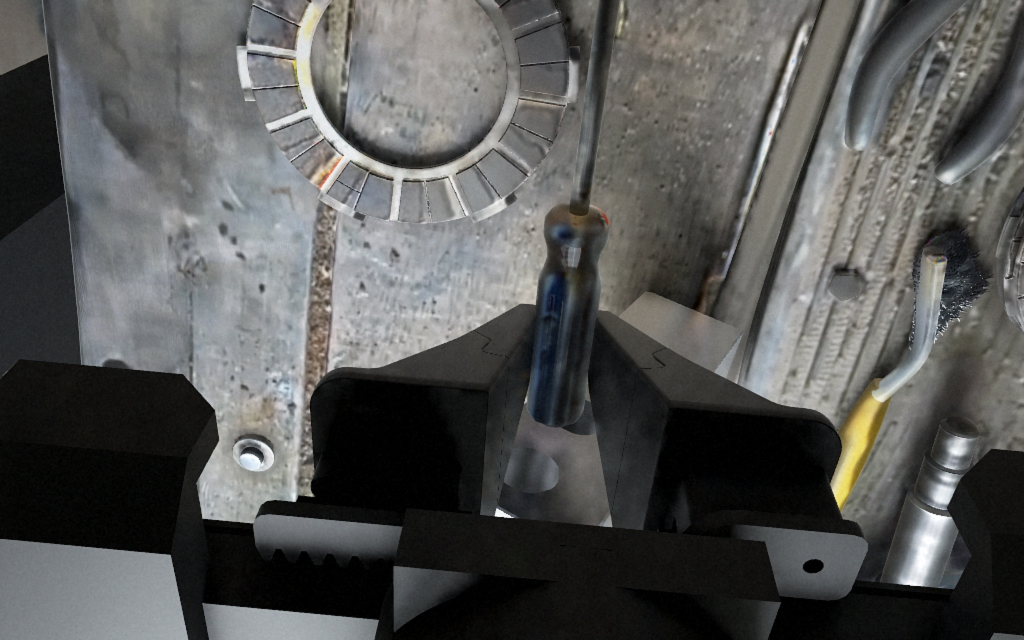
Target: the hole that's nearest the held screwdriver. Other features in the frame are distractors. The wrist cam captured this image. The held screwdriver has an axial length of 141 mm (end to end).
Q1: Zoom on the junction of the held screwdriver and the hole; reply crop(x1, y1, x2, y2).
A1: crop(350, 250, 660, 560)
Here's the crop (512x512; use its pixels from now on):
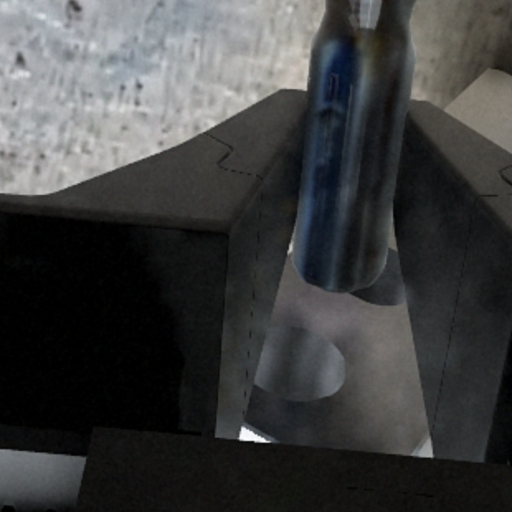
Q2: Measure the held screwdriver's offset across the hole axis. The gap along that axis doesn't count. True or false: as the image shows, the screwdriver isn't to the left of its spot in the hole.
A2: False
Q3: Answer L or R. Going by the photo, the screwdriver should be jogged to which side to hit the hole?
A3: R
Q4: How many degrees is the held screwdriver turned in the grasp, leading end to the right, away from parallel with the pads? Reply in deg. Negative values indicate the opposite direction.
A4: 0
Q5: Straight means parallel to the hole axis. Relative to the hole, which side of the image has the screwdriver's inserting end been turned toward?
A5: Right
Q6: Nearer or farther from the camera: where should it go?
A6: farther
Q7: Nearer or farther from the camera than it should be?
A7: nearer
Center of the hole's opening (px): (376, 273)
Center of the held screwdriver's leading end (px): (335, 275)
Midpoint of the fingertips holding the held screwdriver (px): (357, 116)
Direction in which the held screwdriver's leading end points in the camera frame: [-0.08, 0.85, 0.52]
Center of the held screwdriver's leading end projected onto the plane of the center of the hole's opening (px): (331, 288)
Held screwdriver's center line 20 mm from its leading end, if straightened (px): (362, 168)
